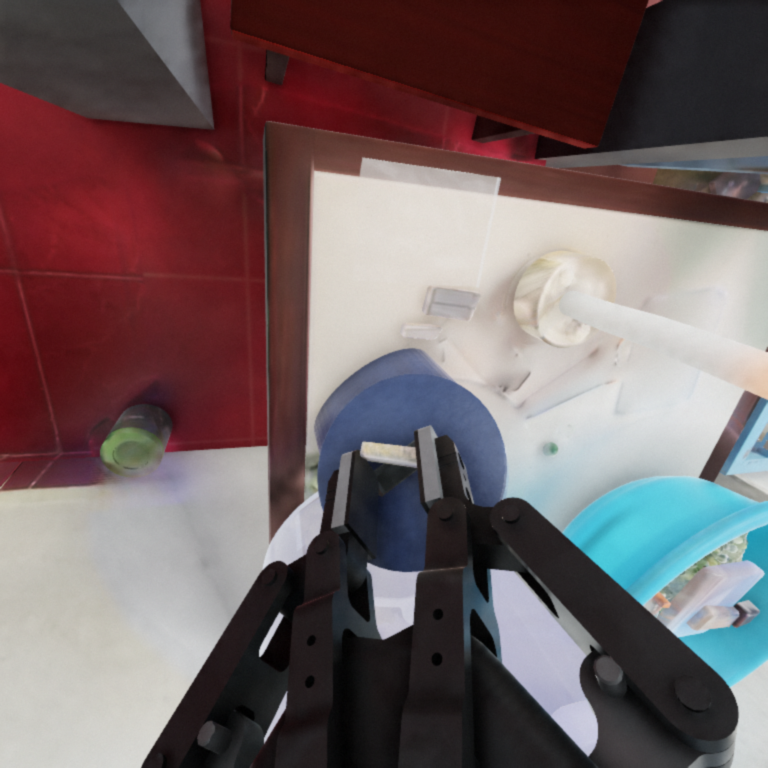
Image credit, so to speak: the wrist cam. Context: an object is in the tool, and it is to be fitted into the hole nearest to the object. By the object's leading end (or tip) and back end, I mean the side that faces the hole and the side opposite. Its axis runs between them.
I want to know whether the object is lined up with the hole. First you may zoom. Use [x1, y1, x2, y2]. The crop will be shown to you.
[330, 400, 440, 510]
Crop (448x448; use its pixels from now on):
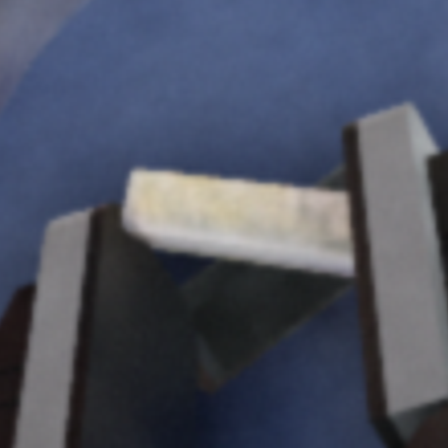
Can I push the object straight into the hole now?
Not yet. Twist the object 44° anticlockwise, as seen from its back end. Then push it straight in.
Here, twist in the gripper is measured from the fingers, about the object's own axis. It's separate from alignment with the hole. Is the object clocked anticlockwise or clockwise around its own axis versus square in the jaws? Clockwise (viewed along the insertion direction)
clockwise
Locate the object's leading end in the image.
[271, 236]
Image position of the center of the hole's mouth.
[302, 258]
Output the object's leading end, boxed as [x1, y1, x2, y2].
[157, 194, 390, 281]
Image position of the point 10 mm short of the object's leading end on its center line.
[238, 214]
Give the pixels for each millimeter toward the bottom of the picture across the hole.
9.1
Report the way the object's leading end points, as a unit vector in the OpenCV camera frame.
[0.34, 0.38, 0.86]
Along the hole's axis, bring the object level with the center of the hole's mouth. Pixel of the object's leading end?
[302, 257]
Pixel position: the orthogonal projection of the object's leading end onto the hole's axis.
[271, 237]
